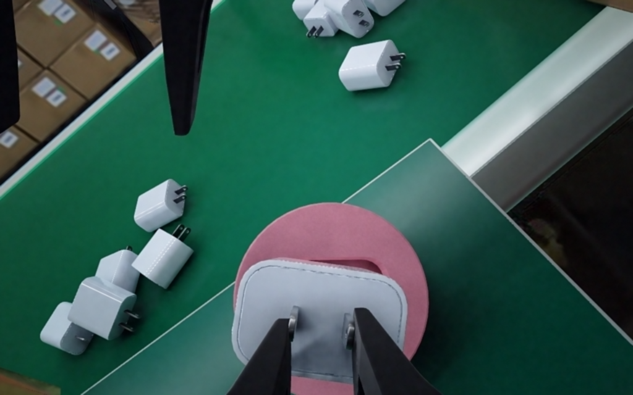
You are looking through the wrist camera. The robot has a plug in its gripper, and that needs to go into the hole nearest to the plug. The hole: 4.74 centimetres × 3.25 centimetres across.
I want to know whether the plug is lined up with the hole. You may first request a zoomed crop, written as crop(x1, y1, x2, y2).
crop(210, 155, 450, 395)
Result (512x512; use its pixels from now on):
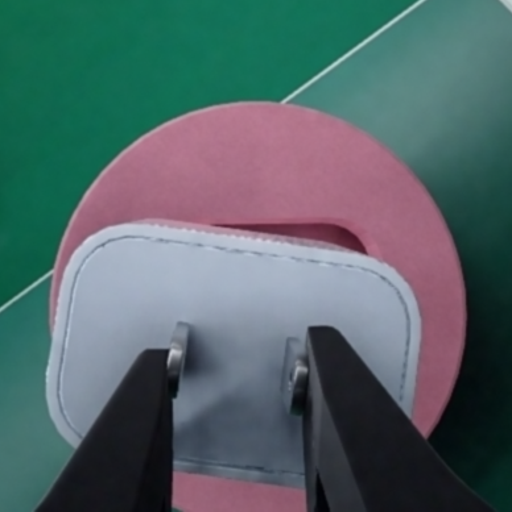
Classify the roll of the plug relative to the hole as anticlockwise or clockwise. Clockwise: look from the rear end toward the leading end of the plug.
clockwise
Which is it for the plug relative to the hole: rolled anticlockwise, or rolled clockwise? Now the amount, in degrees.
9 deg clockwise
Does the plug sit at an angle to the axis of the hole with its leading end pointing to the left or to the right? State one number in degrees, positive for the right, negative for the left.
0
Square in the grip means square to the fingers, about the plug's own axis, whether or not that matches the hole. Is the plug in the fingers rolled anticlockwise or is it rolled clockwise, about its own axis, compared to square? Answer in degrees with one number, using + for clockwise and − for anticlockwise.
8
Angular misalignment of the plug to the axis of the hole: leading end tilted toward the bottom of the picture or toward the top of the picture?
up
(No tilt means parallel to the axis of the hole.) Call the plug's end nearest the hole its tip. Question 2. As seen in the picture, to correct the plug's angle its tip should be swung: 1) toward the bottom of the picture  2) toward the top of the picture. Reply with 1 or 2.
1
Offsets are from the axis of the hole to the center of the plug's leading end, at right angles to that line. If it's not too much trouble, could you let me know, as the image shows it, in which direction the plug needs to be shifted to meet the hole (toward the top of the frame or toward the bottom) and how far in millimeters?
Toward the top of the frame, 1.3 mm
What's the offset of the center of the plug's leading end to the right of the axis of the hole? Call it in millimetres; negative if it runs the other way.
-5.4
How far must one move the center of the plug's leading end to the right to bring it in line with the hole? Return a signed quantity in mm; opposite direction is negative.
5.4
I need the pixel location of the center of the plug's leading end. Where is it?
(230, 317)
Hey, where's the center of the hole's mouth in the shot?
(258, 306)
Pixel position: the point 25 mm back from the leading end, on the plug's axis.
(232, 338)
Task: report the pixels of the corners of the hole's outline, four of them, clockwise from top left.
(130, 220), (381, 216), (389, 394), (130, 398)
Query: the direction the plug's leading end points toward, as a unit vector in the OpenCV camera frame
[-0.01, 0.11, 0.99]
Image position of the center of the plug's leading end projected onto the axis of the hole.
(265, 308)
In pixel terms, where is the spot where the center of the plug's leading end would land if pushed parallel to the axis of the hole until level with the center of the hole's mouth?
(229, 313)
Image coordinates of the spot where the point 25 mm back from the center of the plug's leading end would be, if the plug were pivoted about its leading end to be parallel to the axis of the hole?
(231, 322)
